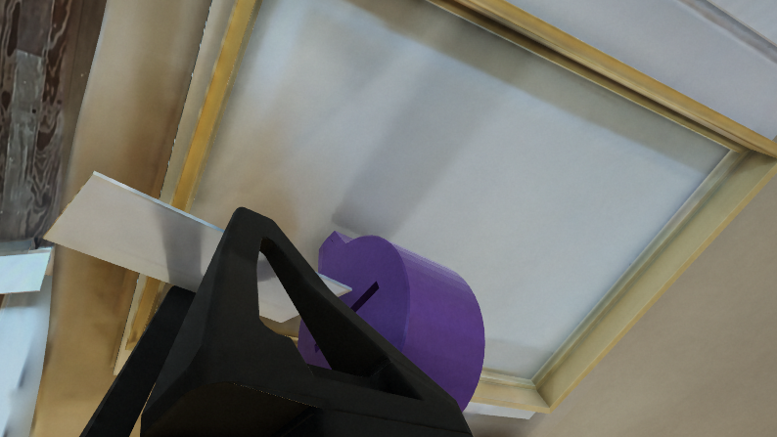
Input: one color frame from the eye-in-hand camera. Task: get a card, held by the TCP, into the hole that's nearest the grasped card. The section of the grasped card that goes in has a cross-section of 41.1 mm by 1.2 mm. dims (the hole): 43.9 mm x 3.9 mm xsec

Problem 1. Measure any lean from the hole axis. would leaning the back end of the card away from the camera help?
yes
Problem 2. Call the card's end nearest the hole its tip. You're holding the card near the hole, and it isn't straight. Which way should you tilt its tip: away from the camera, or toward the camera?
toward
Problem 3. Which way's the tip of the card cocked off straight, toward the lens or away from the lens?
Away
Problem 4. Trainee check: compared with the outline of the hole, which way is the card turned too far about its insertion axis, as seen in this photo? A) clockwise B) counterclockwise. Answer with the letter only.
A
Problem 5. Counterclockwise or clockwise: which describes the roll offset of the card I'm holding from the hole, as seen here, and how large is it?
Clockwise, 17°.
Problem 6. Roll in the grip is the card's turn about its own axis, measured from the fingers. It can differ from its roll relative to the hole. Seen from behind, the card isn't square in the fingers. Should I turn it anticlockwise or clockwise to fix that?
anticlockwise
